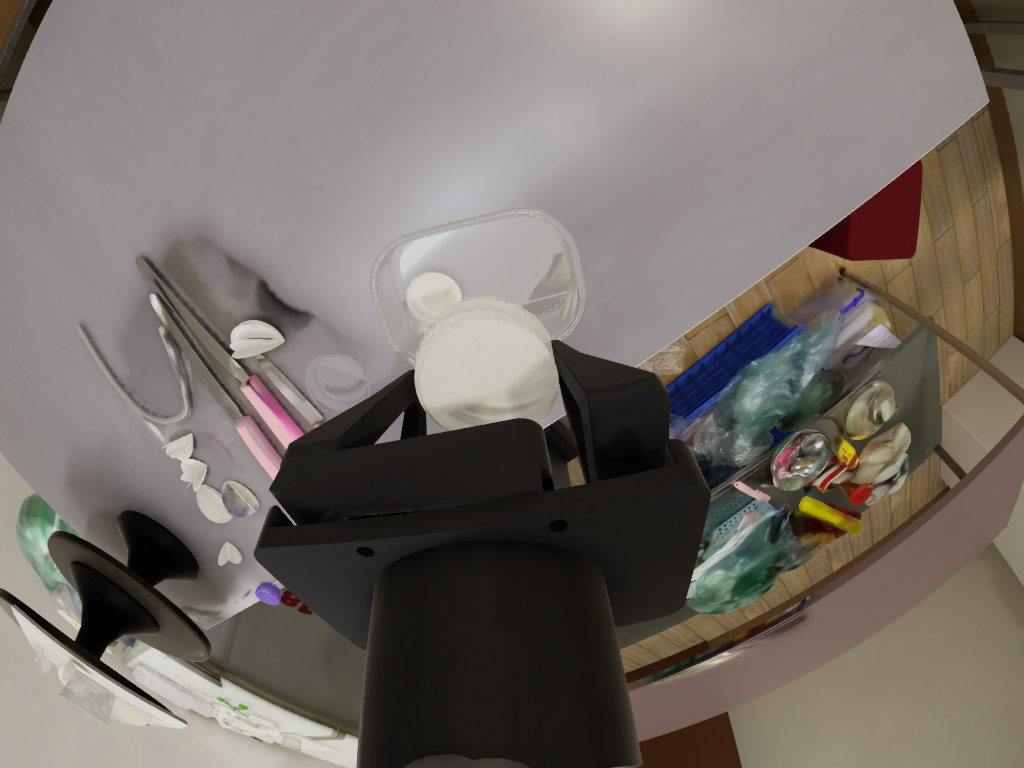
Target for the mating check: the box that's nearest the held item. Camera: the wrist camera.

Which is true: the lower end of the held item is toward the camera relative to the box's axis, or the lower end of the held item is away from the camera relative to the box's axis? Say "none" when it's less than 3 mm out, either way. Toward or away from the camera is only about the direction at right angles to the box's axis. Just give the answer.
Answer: toward
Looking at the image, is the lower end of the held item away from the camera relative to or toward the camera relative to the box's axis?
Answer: toward
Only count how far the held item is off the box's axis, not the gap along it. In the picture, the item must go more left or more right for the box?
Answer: More left
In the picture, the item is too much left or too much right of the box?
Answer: Too much right
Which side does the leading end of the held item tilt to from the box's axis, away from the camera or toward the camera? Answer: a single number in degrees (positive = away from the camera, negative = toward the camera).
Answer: 4
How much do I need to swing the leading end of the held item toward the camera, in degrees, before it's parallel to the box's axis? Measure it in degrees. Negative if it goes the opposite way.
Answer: 4
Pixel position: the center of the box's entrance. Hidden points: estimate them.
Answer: [476, 295]
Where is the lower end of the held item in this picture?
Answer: [487, 352]
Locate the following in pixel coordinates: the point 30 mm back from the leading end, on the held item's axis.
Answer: [484, 383]
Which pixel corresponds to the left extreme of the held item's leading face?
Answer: [428, 344]
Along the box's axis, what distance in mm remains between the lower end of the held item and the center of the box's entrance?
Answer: 102.9 mm
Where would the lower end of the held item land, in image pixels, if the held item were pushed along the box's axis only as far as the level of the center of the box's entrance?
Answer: [493, 280]
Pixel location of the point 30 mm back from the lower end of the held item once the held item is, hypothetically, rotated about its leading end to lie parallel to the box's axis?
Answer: [484, 388]
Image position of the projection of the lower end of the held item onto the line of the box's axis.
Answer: [463, 373]
